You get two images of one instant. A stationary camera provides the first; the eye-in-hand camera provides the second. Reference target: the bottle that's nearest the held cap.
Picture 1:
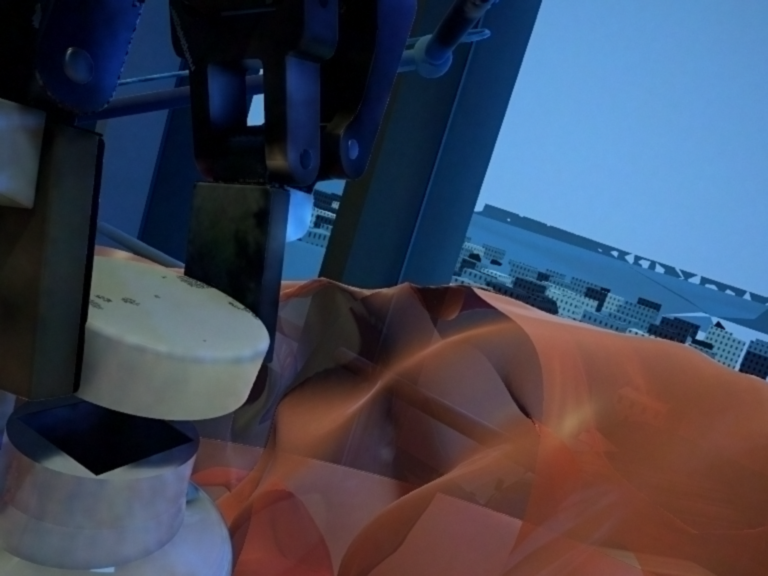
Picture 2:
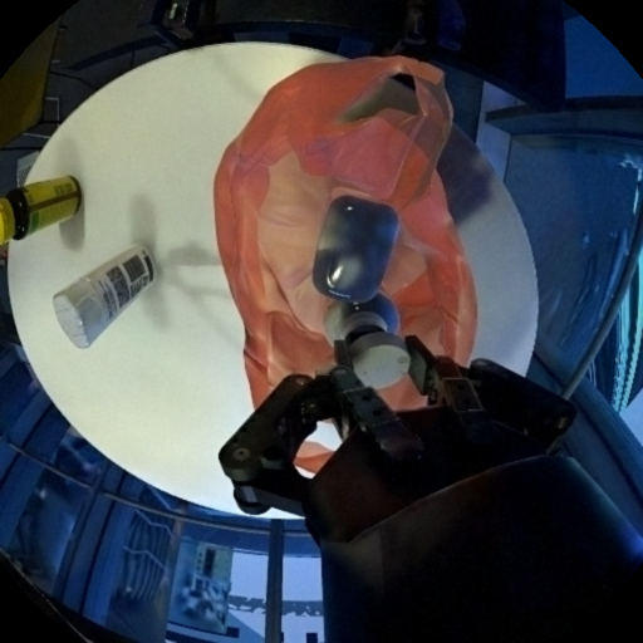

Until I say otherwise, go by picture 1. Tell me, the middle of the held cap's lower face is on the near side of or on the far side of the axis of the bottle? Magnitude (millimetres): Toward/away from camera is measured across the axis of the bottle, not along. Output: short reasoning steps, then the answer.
Picture 1: leading end at (143, 357), bottle at (110, 428)
Picture 2: leading end at (375, 356), bottle at (366, 344)
Let g be the gap along the axis, d the offset away from picture 1's camera, and s the offset to the right in picture 1
s ≈ 2.5 mm
In picture 1 it looks 12.8 mm out along the axis: 0.88 g + 0.48 d - 0.01 s = 12.8
In picture 2 it looks 3.9 mm across the axis (right is positive): 0.84 d + 0.55 s = 3.9
Solving: g = 12.9 mm, d = 3.0 mm
So: 3.0 mm to the far side

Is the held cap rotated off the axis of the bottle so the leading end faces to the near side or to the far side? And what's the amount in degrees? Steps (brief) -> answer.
Leading end at (143, 357)
10 mm back along its center line: (162, 308)
If it were straight, that would be at (157, 305)
The difference has a component of 1.0 px to the near side
At about 1.66 px/mm, that's 1.0 / 1.66 = 0.6 mm
Its tail end leans asin(0.6 / 10) = 3° that way, so its leading end points to the far side
So: 3 degrees to the far side

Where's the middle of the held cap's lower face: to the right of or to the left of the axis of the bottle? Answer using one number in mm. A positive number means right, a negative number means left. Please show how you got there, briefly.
Leading end at (143, 357), bottle at (110, 428)
Gap along the axis ≈ 12.9 mm
Pushed straight on, it lands at (127, 422)
Its miss has a component of 15.0 px right
Scale that way ≈ 6.02 px/mm
Offset = 15.0 / 6.02 = 2.5 mm
So: 2.5

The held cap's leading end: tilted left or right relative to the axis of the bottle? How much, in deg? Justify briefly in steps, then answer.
Leading end at (143, 357)
10 mm back along its center line: (162, 308)
If it were straight, that would be at (157, 305)
The difference has a component of 5.5 px right
At about 6.06 px/mm, that's 5.5 / 6.06 = 0.9 mm
Its tail end leans asin(0.9 / 10) = 5° that way, so its leading end points left
So: 5 degrees left
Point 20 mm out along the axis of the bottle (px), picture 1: (136, 323)
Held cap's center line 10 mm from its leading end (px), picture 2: (379, 367)
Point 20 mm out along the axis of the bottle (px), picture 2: (371, 364)
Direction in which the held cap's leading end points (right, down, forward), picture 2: [-0.04, -0.61, 0.79]
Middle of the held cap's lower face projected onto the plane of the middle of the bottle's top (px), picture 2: (372, 343)
